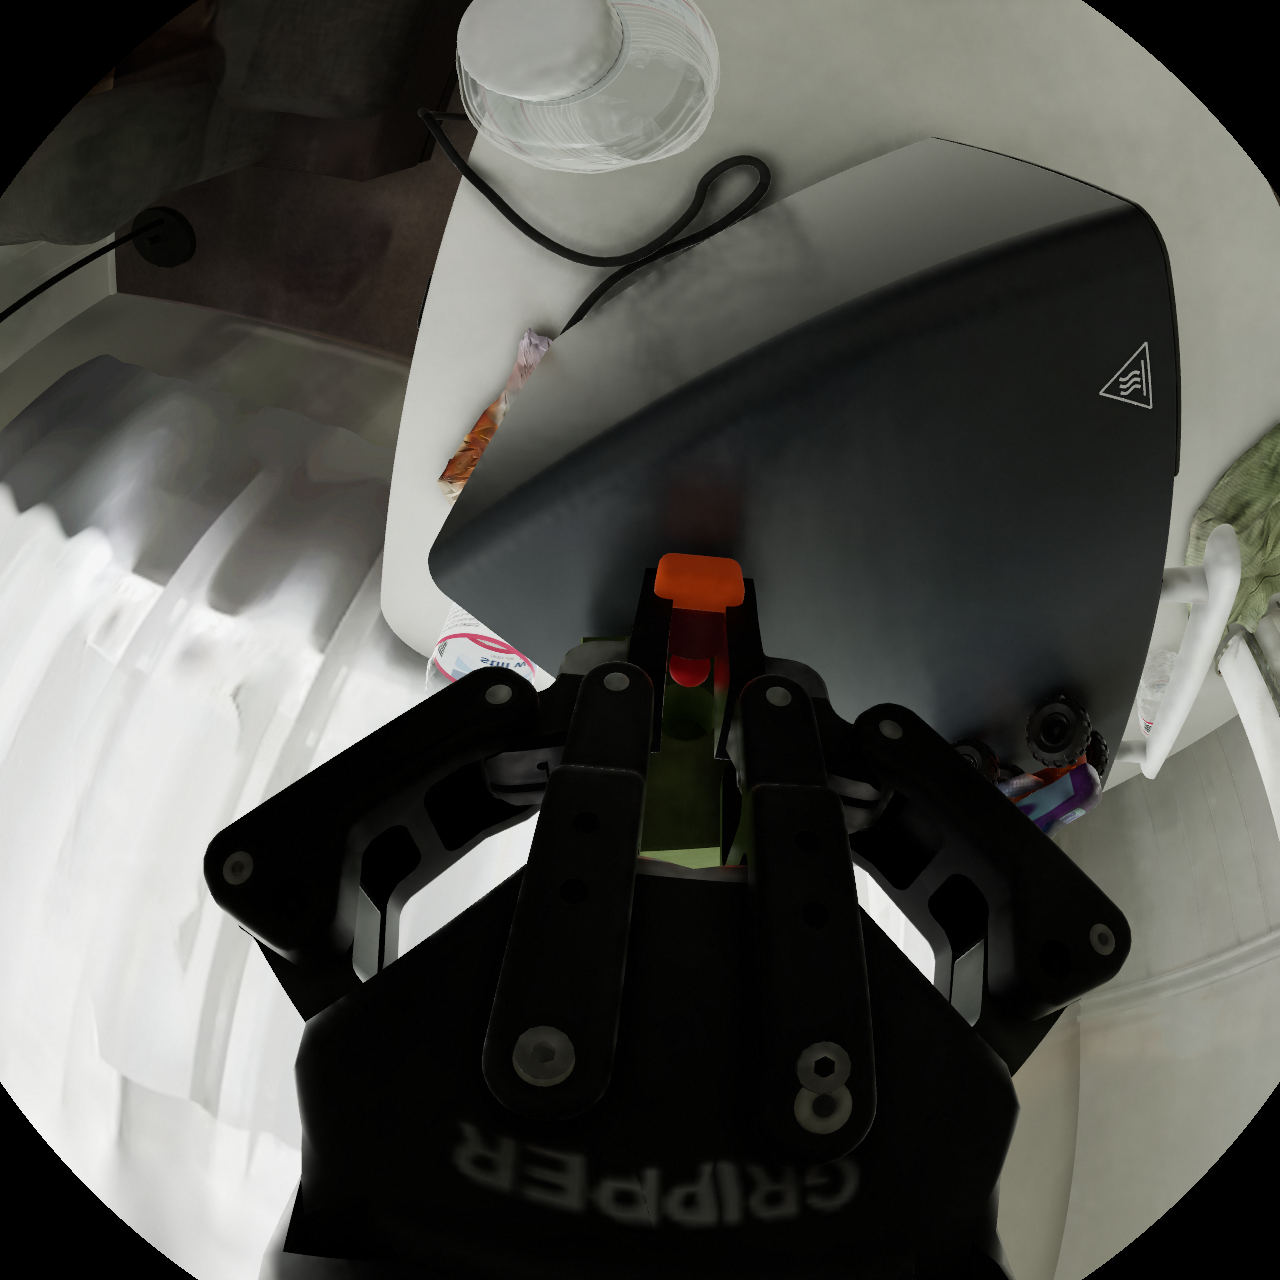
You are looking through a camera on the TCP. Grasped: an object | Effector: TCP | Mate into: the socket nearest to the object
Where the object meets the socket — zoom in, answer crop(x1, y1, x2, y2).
crop(580, 550, 820, 790)
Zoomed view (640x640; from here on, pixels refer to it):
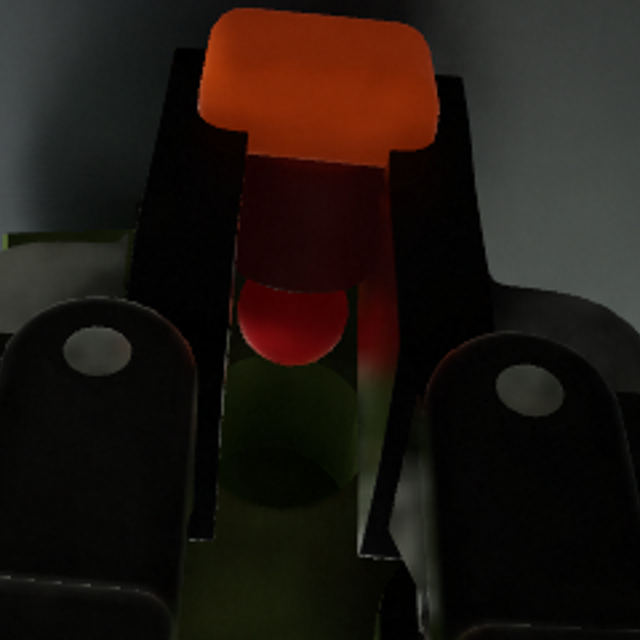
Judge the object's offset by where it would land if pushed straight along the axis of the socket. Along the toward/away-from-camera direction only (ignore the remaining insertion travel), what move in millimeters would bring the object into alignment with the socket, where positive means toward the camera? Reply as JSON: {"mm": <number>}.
{"mm": 2.9}
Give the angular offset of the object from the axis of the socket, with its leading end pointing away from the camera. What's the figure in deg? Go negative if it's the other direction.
-22
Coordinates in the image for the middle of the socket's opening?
(280, 428)
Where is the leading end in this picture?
(287, 355)
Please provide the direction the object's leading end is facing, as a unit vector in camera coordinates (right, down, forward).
[-0.05, 0.86, 0.51]
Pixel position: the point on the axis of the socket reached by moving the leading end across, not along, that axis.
(286, 382)
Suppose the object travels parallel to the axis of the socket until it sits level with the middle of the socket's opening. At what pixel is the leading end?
(281, 402)
